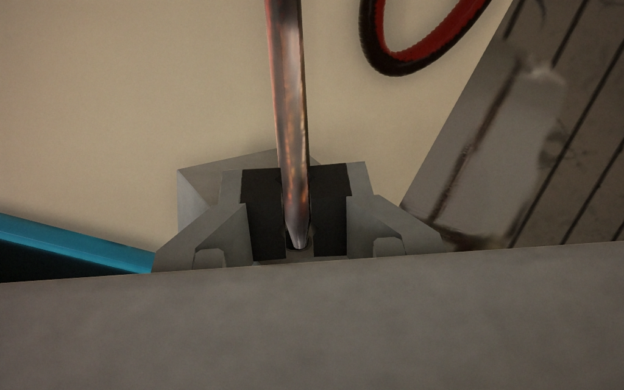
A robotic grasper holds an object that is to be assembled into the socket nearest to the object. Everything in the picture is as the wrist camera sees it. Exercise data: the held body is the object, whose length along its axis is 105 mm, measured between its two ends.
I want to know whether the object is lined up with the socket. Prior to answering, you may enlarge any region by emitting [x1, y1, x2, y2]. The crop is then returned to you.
[190, 140, 390, 340]
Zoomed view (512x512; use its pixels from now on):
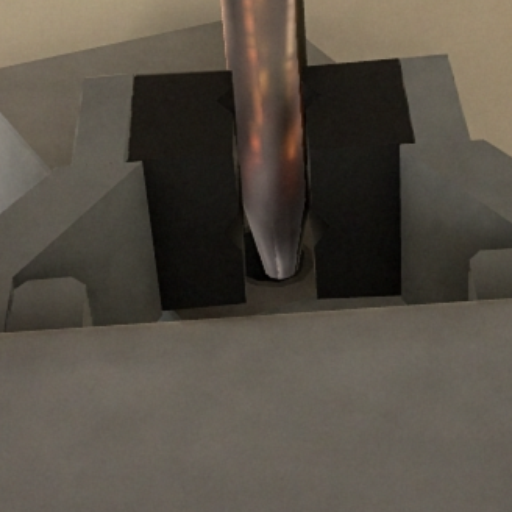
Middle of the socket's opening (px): (265, 255)
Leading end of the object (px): (281, 269)
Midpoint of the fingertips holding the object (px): (270, 115)
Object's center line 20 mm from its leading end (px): (268, 101)
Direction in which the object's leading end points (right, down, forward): [0.05, 0.88, 0.47]
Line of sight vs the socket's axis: 54°
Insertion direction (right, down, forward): [-0.10, 0.84, 0.53]
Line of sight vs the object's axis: 57°
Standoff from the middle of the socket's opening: 5.4 mm
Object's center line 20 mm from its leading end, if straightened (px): (299, 108)
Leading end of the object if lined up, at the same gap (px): (269, 216)
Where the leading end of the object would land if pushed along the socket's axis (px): (276, 309)
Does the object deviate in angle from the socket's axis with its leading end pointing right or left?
Right
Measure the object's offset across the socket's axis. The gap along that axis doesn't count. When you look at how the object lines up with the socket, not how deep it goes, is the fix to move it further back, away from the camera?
Yes
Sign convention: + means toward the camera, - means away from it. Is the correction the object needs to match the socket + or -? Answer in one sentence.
The correction is -.
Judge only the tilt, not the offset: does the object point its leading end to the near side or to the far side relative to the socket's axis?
Near side
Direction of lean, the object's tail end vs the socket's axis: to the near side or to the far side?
Far side
